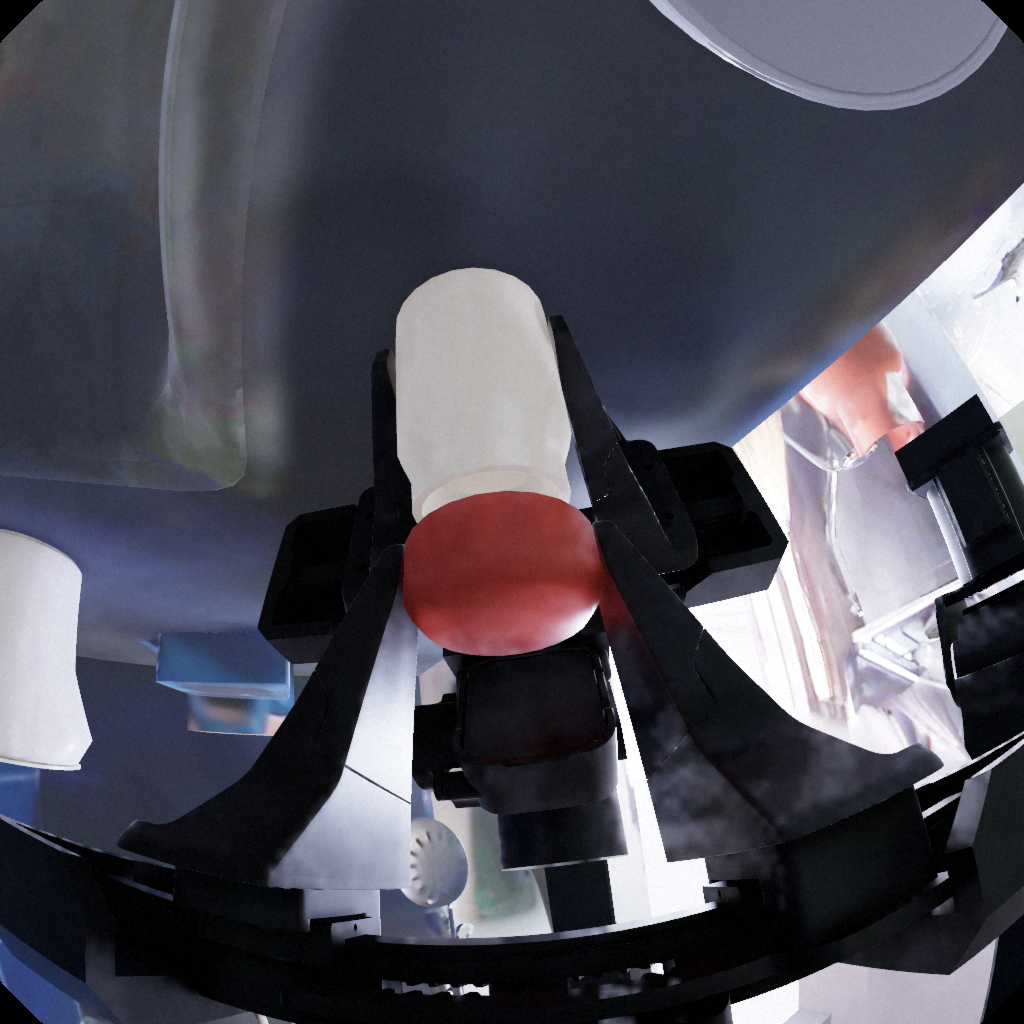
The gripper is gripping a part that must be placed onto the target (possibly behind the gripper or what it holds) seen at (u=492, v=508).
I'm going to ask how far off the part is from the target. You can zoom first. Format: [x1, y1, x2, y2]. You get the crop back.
[340, 340, 690, 690]
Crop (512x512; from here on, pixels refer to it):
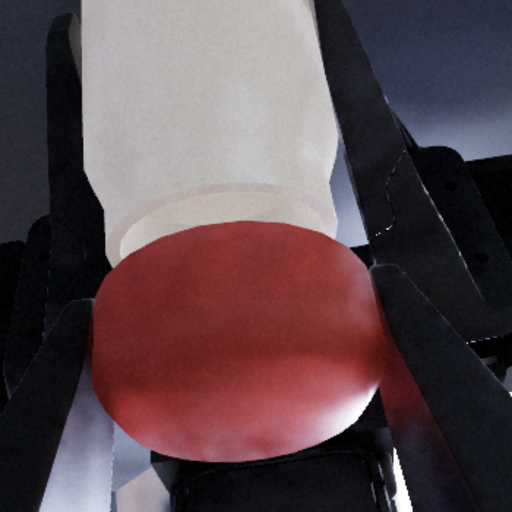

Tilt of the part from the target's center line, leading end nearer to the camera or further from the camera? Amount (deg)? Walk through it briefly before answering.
If it were straight, the part would be seen about 69° from end-on
It's seen about 57° from end-on
Its back end leans 69 - 57 = 12° nearer to the camera, so its leading end points further from the camera
Final answer: 12° further

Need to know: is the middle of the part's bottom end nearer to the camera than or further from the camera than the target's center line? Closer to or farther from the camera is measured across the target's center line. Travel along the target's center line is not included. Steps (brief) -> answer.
Leading end at (234, 313), target at (222, 246)
Gap along the axis ≈ 8.0 mm
Pushed straight on, it lands at (228, 265)
Its miss has a component of 19.5 px further from the camera
Scale that way ≈ 2.93 px/mm
Offset = 19.5 / 2.93 = 6.7 mm
Final answer: further
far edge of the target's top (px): (228, 292)
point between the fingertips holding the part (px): (221, 304)
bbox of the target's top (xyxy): [106, 184, 336, 293]
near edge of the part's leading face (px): (223, 221)
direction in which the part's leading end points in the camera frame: [-0.10, -0.78, 0.62]
